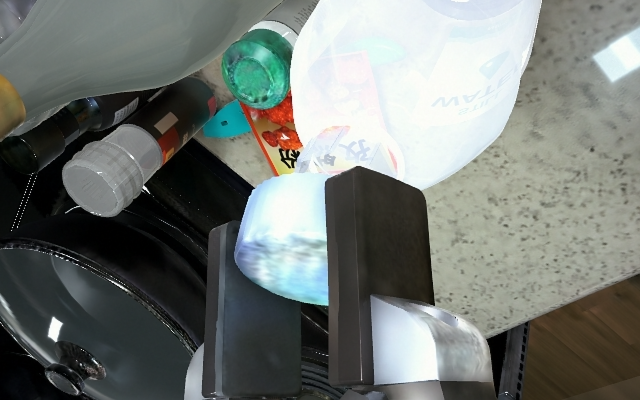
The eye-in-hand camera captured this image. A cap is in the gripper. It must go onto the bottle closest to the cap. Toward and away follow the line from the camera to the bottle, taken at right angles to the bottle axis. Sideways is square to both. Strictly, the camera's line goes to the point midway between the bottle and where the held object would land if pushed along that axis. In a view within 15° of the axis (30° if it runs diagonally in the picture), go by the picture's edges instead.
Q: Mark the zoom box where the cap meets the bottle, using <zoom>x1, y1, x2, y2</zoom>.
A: <zoom>200, 0, 580, 380</zoom>
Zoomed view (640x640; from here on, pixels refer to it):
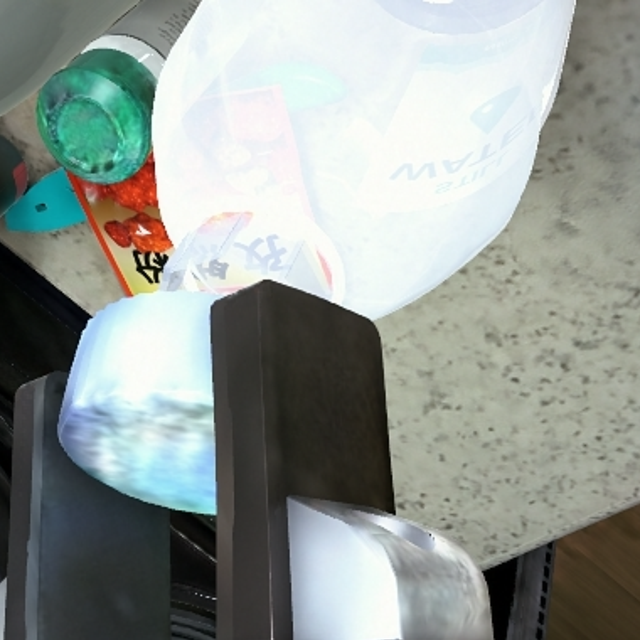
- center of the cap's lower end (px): [206, 364]
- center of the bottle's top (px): [231, 323]
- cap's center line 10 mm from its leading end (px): [193, 432]
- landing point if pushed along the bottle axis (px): [265, 260]
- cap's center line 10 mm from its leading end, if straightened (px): [178, 416]
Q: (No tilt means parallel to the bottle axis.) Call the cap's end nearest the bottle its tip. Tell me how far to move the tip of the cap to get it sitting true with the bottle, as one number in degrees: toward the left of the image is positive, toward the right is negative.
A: -15°
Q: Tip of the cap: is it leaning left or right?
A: Left.
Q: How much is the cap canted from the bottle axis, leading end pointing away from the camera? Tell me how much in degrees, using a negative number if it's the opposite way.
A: -12
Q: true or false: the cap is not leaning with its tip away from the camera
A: true
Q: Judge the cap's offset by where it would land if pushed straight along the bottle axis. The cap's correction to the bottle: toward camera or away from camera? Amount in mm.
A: Away from camera, 14.5 mm.
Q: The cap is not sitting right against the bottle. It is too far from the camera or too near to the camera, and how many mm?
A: Too near to the camera, by 14.5 mm.
